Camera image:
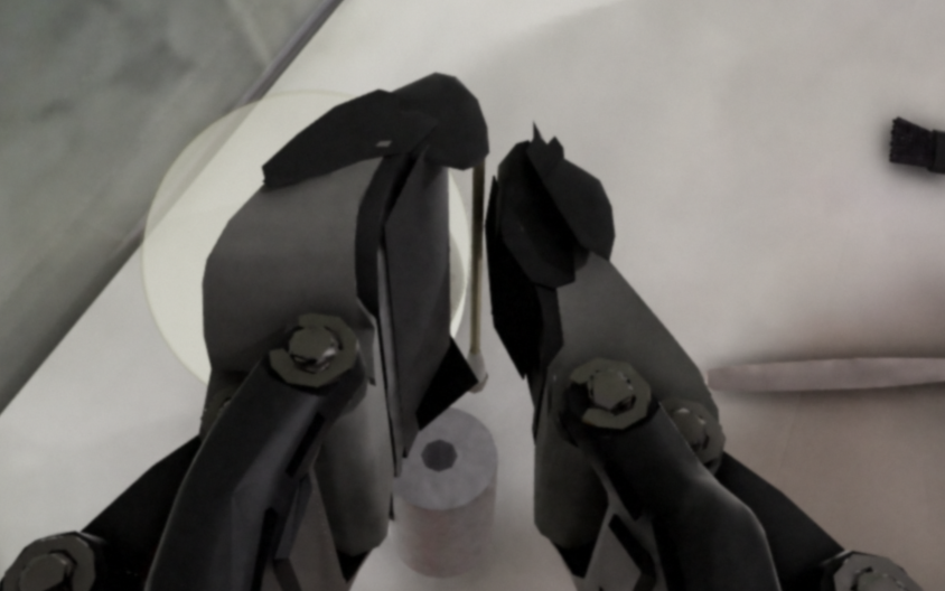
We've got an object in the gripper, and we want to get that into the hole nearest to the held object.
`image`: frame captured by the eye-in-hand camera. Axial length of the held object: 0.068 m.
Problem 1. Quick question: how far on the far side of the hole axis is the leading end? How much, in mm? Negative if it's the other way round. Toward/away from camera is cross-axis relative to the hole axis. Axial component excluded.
0.0

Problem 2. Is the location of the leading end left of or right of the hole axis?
Right

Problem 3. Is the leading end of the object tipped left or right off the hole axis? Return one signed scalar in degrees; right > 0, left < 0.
-0.2

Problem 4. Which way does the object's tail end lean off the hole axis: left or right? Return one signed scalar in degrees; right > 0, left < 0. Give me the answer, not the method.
0.2

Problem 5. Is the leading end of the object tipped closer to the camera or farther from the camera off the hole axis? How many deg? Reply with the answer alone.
Closer, 0.9 degrees

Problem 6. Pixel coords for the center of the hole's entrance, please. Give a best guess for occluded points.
(439, 455)

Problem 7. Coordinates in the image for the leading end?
(474, 388)

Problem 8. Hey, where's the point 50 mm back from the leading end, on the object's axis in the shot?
(478, 214)

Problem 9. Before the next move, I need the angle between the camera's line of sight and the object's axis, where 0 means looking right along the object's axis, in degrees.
35.6 degrees

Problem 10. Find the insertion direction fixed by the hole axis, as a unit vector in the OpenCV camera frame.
[0.01, 0.71, 0.71]

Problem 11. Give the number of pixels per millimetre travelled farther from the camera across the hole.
3.8

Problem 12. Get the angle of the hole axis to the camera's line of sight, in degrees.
30.2 degrees

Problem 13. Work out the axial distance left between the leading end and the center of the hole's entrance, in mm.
27.4 mm

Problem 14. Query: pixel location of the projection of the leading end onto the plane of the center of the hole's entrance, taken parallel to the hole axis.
(472, 455)
